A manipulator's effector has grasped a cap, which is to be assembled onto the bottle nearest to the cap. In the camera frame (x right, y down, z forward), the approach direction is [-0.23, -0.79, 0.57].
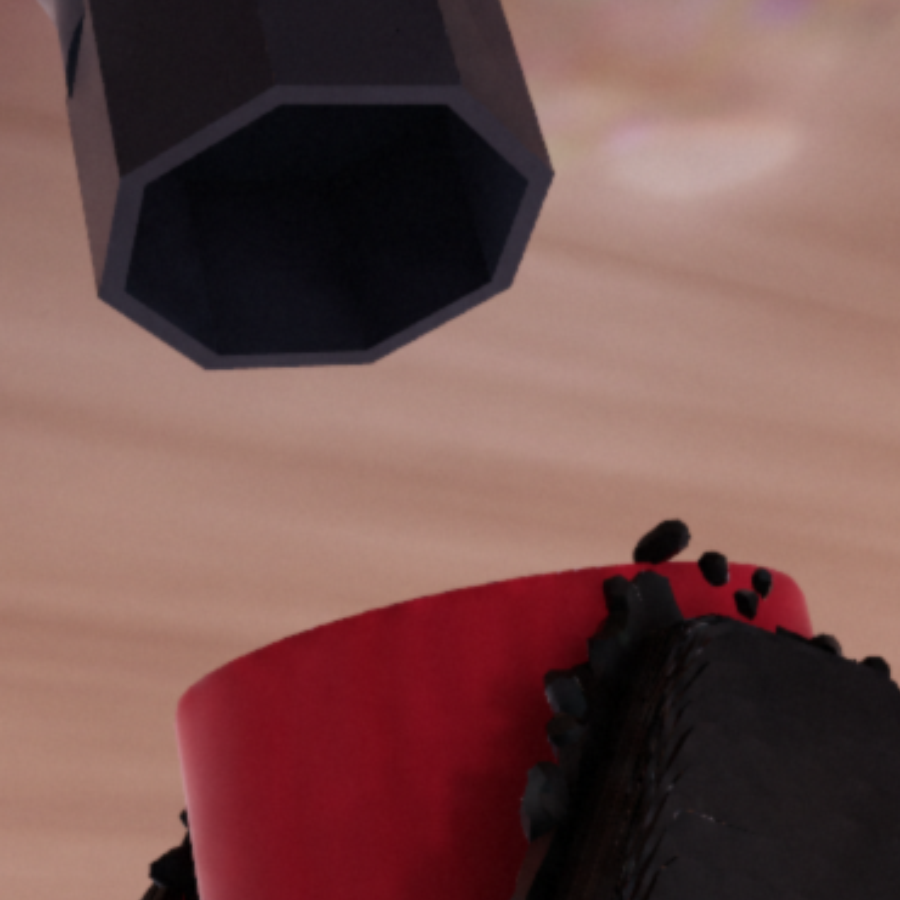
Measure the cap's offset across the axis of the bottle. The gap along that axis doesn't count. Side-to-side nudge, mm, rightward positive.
-3 mm
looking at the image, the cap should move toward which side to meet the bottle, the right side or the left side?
the left side
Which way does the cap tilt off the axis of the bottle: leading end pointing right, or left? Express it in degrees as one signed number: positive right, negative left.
+3
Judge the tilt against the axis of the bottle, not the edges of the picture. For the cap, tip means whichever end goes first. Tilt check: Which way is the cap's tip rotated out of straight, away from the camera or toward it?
The tip is rotated 16° toward the camera.
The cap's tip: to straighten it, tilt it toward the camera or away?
Away, by 16°.
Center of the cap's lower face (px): [490, 652]
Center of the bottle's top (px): [326, 236]
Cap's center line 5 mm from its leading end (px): [509, 750]
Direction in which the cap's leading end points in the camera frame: [-0.19, -0.93, 0.32]
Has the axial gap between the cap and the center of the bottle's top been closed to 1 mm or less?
No
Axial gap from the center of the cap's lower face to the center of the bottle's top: 28 mm
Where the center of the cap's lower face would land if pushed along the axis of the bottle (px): [382, 227]
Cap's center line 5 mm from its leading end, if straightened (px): [512, 740]
